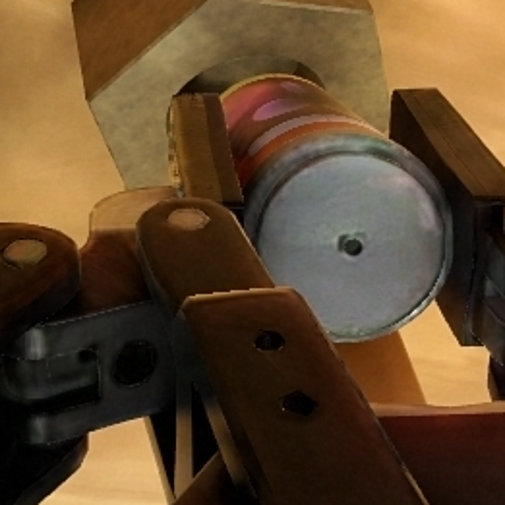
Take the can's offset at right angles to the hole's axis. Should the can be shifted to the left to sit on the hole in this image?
Yes
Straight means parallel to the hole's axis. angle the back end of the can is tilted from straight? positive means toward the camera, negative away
+34°
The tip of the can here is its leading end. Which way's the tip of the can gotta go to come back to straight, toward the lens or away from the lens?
Toward
